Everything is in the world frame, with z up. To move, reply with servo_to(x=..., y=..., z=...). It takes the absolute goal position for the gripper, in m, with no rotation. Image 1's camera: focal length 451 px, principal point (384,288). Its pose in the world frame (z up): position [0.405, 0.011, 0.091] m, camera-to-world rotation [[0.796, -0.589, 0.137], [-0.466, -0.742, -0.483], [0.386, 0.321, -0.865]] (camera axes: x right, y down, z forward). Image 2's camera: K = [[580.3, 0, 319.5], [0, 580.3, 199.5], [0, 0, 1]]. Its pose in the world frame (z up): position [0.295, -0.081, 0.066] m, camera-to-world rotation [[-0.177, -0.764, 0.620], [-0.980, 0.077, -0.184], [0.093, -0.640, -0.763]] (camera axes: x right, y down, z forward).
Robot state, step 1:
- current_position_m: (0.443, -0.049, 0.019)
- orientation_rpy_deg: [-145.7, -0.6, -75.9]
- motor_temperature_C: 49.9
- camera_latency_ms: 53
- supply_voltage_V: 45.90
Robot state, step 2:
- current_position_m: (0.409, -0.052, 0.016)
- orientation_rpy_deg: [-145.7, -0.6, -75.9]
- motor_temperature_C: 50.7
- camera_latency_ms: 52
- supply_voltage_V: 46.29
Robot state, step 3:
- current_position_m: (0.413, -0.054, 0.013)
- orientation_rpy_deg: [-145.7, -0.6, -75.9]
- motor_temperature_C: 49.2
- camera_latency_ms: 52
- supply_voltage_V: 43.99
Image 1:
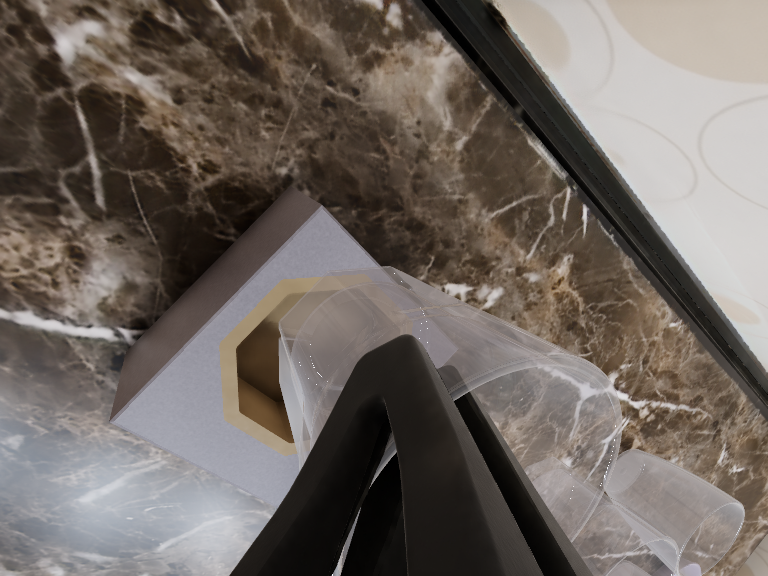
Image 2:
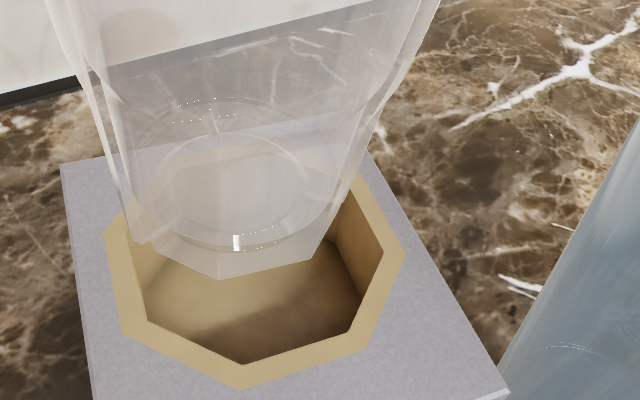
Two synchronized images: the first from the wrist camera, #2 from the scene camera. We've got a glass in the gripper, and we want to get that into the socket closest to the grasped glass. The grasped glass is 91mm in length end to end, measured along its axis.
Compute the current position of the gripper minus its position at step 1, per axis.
(-0.030, -0.005, -0.006)

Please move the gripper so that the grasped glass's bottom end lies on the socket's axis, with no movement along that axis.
servo_to(x=0.396, y=-0.059, z=0.013)

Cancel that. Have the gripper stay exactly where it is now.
servo_to(x=0.413, y=-0.054, z=0.013)
